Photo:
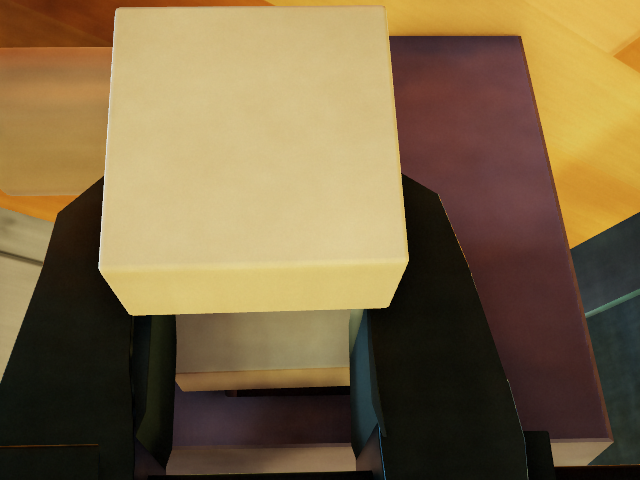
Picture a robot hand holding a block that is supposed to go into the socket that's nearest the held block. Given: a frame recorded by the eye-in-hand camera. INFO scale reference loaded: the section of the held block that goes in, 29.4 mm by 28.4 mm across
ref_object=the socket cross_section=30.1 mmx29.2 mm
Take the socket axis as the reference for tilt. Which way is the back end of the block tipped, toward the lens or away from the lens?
Toward the lens
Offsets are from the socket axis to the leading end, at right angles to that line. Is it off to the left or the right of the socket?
left
